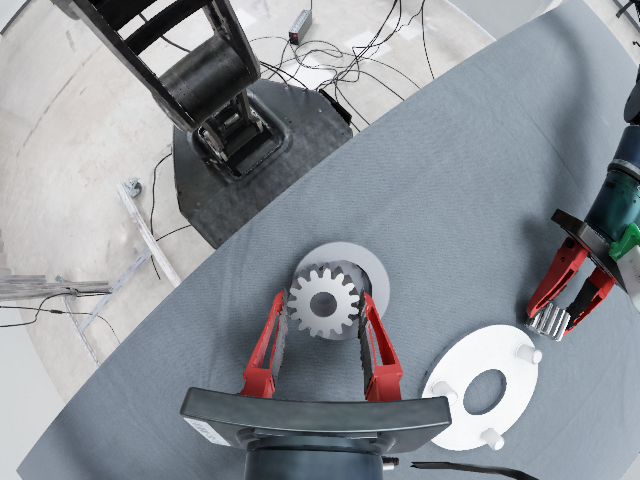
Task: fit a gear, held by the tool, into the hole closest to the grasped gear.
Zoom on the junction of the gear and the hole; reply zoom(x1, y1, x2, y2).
zoom(240, 240, 410, 410)
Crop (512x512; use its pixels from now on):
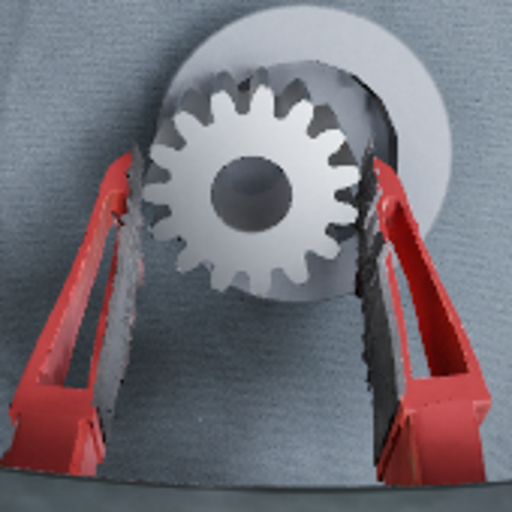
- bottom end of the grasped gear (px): [251, 161]
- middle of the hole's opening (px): [303, 156]
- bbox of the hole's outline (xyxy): [206, 60, 398, 250]
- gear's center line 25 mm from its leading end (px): [251, 194]
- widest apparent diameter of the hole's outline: 192 px
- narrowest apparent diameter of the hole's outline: 189 px
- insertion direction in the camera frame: [0.02, 0.08, 1.00]
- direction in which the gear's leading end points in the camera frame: [0.01, -0.06, 1.00]
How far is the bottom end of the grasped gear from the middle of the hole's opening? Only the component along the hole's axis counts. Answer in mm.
Hard to tell from nearly end-on: roughly 0 to 16 mm. A side view would settle it.
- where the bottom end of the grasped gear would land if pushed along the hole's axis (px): [251, 159]
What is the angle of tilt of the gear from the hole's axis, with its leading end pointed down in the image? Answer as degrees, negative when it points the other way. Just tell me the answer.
-8
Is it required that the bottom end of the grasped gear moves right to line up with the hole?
yes
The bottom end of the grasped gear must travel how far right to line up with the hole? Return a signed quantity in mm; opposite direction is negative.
12
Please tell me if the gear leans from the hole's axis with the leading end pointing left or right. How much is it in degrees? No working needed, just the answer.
left, 1°
